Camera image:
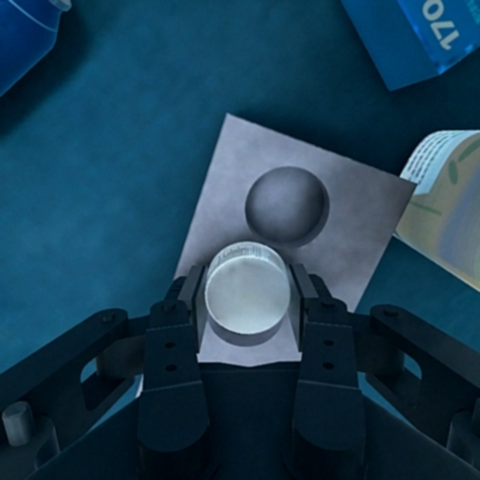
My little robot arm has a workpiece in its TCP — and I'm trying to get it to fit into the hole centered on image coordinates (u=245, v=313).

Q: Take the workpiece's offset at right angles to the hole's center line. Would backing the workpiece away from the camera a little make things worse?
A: No

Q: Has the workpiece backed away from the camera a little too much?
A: No

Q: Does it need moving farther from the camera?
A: Yes.

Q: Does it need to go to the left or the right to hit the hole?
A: left
